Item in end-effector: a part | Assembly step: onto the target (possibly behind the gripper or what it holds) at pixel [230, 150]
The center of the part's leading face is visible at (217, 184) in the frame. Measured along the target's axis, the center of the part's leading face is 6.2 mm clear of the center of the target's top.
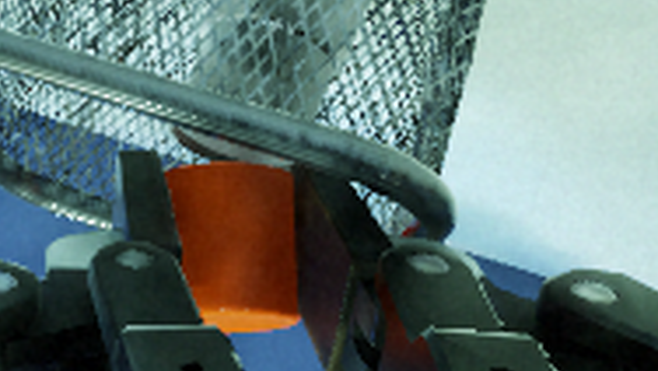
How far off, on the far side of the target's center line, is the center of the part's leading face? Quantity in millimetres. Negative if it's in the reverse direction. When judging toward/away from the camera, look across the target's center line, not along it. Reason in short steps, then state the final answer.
Leading end at (217, 184), target at (230, 150)
Gap along the axis ≈ 6.2 mm
Pushed straight on, it lands at (229, 153)
Its miss has a component of 3.5 px away from the camera
Scale that way ≈ 1.68 px/mm
Offset = 3.5 / 1.68 = 2.1 mm
Answer: 2.1
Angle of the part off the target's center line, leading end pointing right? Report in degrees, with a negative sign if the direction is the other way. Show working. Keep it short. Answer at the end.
Leading end at (217, 184)
20 mm back along its center line: (220, 294)
If it were straight, that would be at (176, 287)
The difference has a component of 43.4 px right
At about 5.79 px/mm, that's 43.4 / 5.79 = 7.5 mm
Its back end leans asin(7.5 / 20) = 22° that way, so its leading end points left
Answer: -22
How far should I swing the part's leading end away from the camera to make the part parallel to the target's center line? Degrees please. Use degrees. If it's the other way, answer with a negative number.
-2
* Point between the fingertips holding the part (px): (217, 206)
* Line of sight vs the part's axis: 74 deg
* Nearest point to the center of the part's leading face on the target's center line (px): (217, 181)
